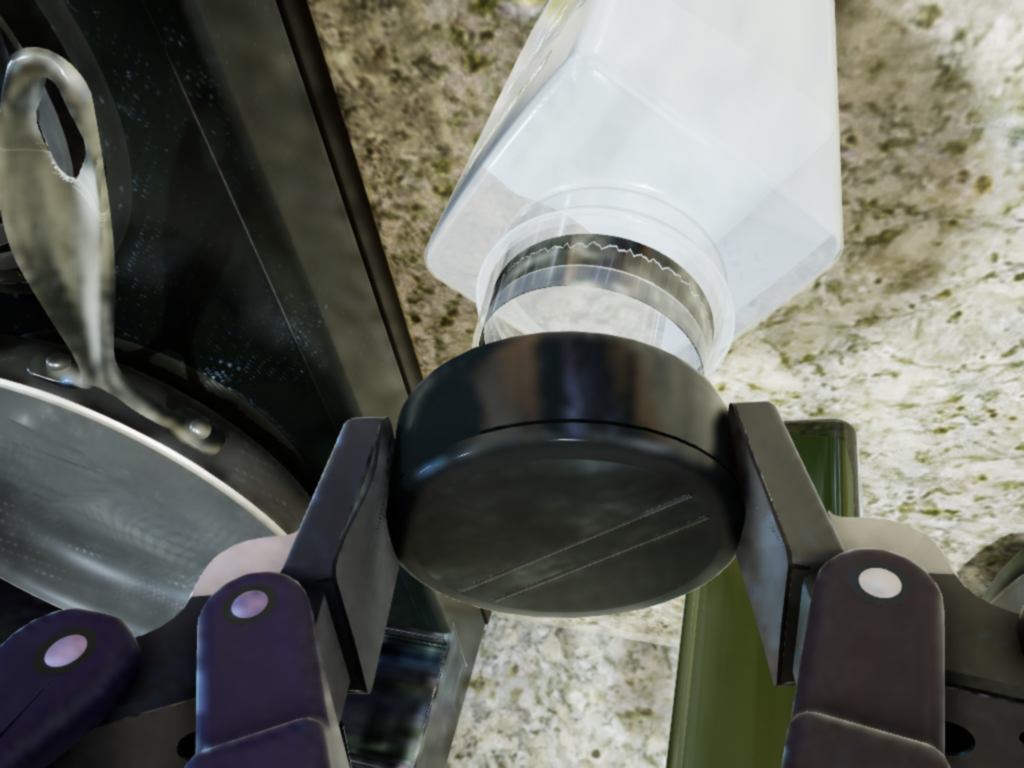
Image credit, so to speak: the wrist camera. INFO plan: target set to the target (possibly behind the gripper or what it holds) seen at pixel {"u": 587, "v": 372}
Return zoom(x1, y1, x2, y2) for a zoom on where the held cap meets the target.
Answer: zoom(290, 50, 900, 660)
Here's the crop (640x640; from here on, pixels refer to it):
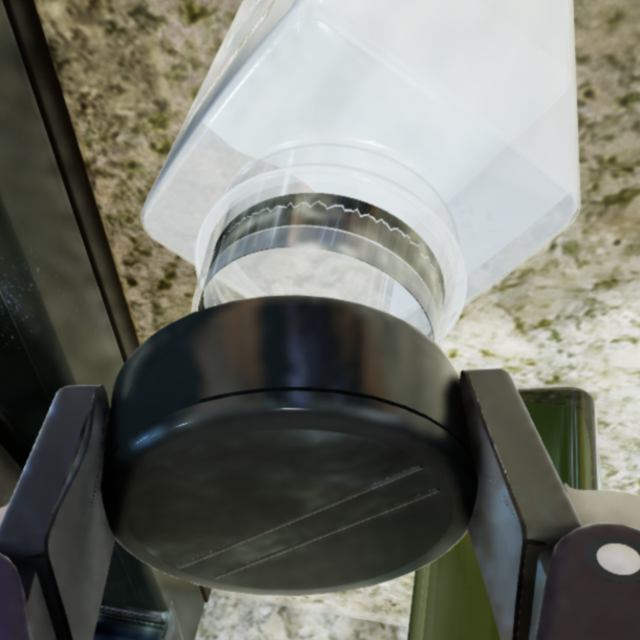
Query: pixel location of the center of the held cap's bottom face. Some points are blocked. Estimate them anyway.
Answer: (285, 411)
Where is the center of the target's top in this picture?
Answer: (312, 338)
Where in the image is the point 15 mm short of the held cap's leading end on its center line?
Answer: (287, 494)
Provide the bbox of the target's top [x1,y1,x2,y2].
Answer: [190, 240, 442, 417]
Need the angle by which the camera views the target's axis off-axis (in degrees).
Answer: 48°
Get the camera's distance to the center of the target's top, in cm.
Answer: 16.6 cm
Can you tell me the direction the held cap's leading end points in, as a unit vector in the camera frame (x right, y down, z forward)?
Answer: [0.02, -0.77, 0.64]
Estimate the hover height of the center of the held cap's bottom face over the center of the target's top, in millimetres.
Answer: 29.1 mm
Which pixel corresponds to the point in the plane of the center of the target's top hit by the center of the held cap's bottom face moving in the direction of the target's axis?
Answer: (316, 286)
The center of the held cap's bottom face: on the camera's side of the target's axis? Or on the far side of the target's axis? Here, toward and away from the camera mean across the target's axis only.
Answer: Camera's side
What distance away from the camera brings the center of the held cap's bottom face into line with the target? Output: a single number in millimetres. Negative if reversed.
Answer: 13.8
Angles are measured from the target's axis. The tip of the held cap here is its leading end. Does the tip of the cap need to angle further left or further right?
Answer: Further right
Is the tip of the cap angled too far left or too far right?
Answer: Too far left
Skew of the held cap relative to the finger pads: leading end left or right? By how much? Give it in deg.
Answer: 0°
